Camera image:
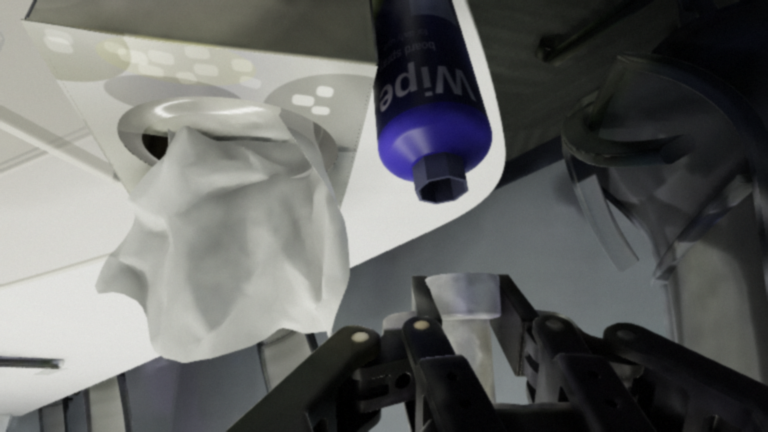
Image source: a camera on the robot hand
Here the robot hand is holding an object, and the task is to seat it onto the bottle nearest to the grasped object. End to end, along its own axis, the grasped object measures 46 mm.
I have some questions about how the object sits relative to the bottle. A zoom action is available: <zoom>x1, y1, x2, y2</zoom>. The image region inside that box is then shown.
<zoom>330, 170, 570, 410</zoom>
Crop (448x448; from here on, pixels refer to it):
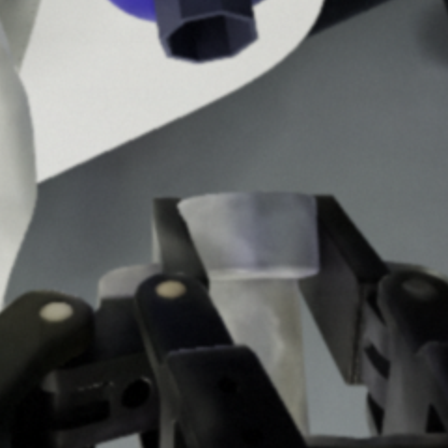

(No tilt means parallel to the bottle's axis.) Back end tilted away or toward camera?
away

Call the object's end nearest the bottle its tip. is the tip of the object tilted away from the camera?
no

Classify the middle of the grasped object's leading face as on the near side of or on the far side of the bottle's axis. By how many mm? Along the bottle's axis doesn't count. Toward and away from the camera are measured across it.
5.8 mm to the far side

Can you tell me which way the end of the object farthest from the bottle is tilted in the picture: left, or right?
Left
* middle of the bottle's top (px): [209, 39]
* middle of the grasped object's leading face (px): [245, 201]
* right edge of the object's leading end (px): [315, 198]
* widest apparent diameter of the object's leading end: 138 px
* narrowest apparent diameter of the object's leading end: 18 px
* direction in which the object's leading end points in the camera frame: [-0.02, -0.96, 0.28]
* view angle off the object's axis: 82°
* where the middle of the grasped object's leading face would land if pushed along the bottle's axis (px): [219, 49]
